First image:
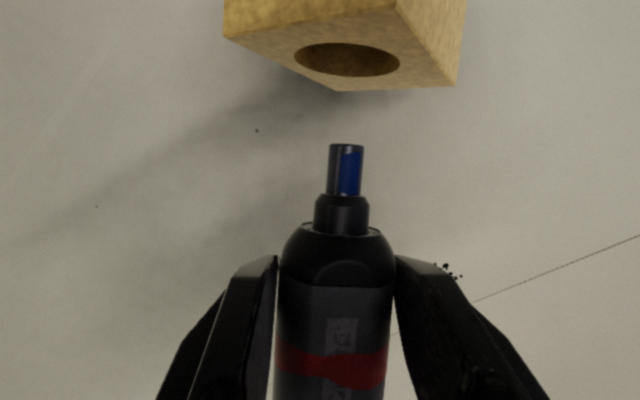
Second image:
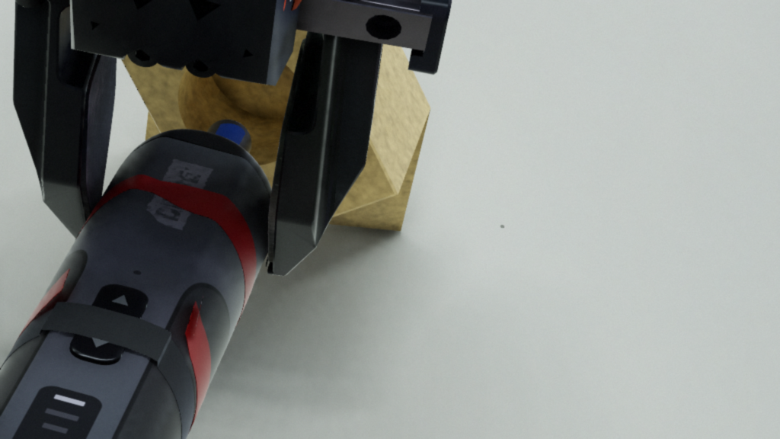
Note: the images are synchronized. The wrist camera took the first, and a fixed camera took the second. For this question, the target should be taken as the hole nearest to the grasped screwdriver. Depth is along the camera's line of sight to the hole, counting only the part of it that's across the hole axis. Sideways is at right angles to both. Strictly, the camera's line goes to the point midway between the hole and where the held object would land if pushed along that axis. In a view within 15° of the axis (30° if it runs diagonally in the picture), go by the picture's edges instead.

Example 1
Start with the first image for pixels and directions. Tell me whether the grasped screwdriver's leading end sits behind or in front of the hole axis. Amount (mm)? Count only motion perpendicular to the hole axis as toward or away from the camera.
In front, 2.5 mm
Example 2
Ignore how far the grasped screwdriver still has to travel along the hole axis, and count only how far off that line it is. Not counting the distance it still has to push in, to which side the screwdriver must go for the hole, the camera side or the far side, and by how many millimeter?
To the far side, 2.5 mm.
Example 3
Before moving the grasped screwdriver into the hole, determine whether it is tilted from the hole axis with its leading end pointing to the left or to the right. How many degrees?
Left, 1°
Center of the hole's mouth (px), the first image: [346, 62]
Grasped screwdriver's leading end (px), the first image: [346, 144]
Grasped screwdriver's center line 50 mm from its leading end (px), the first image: [333, 309]
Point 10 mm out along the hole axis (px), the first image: [343, 98]
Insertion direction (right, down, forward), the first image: [0.09, -0.99, -0.12]
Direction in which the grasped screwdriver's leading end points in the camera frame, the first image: [0.07, -0.99, -0.12]
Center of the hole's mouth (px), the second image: [242, 105]
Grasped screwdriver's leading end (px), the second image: [229, 140]
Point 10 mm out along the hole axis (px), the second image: [232, 123]
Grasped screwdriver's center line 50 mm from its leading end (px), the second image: [174, 246]
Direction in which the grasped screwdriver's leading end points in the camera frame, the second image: [0.15, -0.45, 0.88]
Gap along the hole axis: 23.5 mm
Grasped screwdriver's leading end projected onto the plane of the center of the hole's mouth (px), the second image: [253, 97]
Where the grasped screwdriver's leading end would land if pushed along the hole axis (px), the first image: [355, 60]
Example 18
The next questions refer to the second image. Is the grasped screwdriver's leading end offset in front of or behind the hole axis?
In front
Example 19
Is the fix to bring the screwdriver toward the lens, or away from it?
Away from the lens, 3.3 mm.
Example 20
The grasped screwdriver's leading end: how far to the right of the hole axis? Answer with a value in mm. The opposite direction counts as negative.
+1.1
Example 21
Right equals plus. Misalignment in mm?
1.1 mm
